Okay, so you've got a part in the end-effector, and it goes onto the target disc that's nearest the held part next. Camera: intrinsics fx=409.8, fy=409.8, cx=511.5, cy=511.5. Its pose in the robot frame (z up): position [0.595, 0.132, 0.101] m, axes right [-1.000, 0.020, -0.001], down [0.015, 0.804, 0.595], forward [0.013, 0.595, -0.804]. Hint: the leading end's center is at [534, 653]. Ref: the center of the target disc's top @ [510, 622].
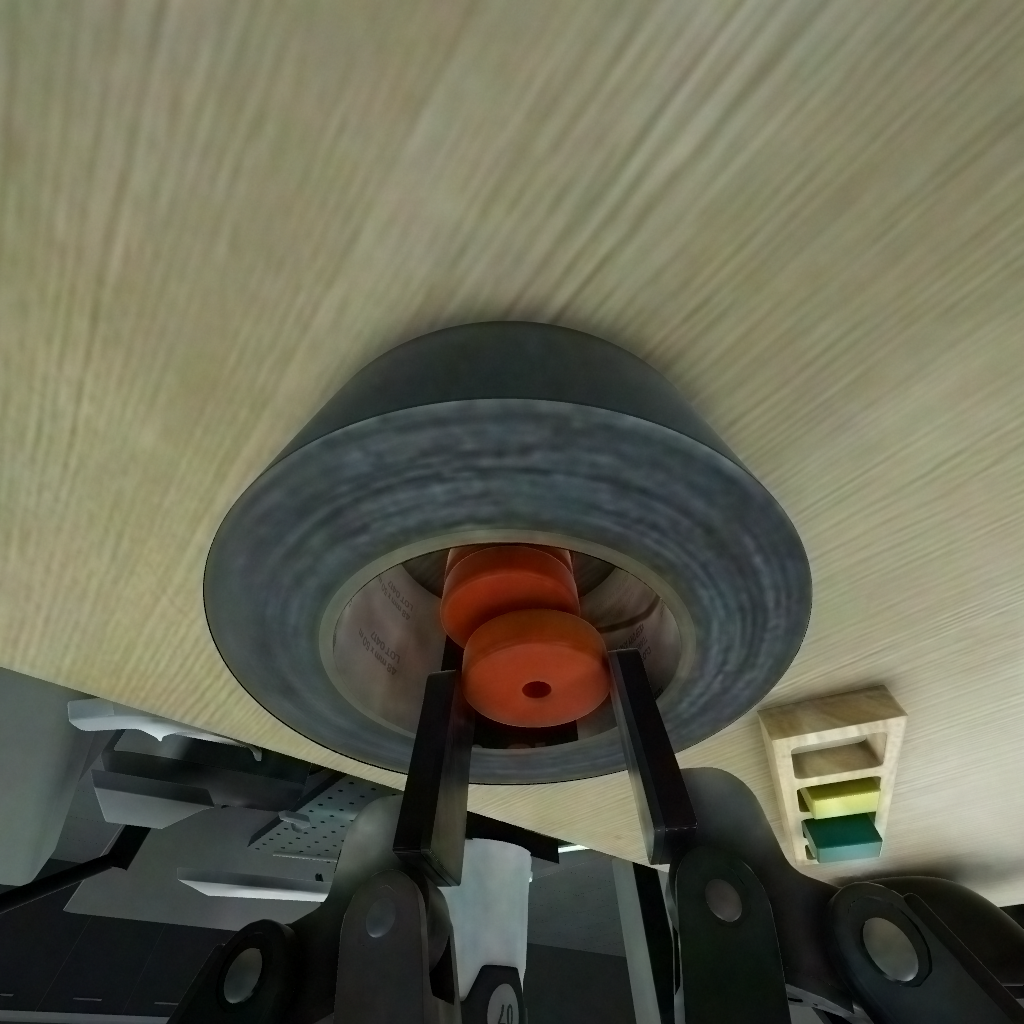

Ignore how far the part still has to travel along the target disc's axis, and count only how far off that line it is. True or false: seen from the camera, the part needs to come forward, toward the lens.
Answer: True
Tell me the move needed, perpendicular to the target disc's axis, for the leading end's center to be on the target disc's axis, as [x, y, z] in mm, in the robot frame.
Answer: [6.3, -7.4, 0.0]
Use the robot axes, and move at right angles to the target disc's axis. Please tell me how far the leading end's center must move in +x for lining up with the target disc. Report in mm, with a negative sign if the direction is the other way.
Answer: 6.3
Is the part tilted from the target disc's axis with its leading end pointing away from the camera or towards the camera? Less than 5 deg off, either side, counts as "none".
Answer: none
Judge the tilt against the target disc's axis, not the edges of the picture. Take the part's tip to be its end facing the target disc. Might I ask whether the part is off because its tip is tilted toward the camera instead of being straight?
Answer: No
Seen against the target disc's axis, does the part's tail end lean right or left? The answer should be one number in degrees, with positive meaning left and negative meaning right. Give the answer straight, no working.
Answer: -1
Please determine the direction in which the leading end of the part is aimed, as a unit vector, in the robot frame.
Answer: [0.01, 0.03, -1.00]
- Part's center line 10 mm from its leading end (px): [536, 688]
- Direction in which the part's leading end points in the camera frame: [-0.01, -0.57, 0.82]
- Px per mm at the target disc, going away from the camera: 2.5
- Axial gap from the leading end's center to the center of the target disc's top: 4.6 mm
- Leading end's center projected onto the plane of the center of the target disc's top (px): [533, 639]
